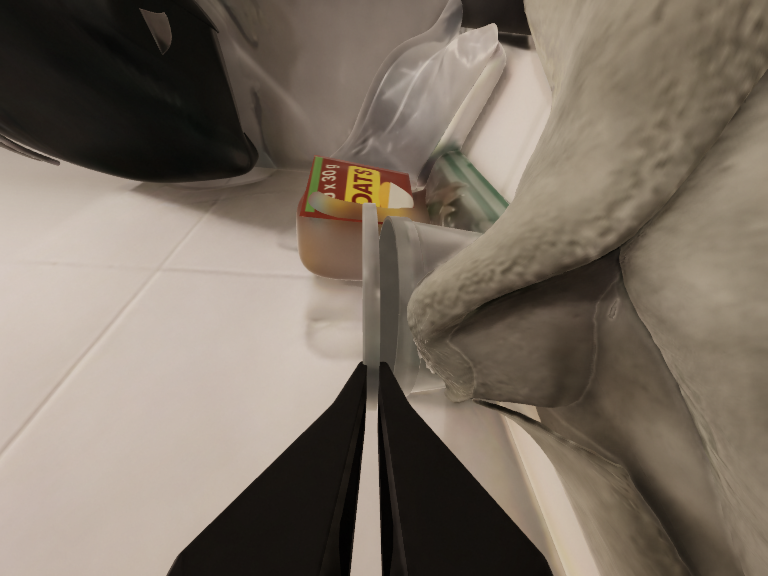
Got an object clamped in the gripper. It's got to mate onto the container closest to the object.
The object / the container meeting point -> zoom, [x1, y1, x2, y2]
[160, 70, 610, 520]
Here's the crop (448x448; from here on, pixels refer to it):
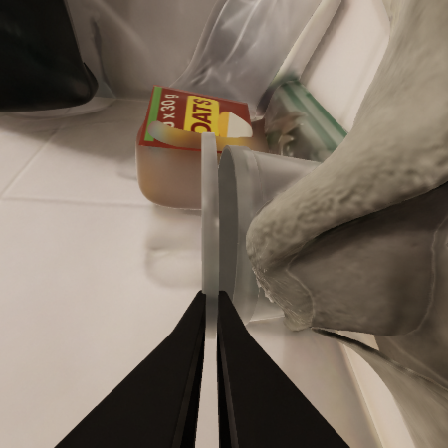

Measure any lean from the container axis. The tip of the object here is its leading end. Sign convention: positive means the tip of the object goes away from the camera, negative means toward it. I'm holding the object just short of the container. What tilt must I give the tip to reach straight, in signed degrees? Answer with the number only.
3

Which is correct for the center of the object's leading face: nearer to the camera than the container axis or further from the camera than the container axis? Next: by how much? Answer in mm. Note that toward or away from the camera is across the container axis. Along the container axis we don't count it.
Unclear from this view: probably between 26 mm nearer and 5 mm nearer. A closer look or another angle would help.

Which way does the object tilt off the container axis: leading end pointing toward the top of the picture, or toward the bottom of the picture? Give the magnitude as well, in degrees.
Up, 1°

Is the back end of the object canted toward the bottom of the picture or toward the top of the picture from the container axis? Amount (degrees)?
Down, 1°

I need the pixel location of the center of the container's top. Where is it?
[221, 233]

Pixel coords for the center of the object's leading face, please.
[212, 233]

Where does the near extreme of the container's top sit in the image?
[238, 233]

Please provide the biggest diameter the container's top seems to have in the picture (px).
181 px

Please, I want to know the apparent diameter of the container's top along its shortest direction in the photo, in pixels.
26 px

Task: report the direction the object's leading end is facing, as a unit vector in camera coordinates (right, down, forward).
[1.00, 0.00, 0.09]

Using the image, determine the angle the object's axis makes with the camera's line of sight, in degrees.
87°

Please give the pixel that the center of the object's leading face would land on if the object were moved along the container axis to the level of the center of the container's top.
[223, 233]

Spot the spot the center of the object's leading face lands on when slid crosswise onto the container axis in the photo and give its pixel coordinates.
[210, 233]

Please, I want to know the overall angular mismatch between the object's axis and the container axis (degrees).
4°

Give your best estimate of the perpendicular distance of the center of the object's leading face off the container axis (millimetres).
11 mm
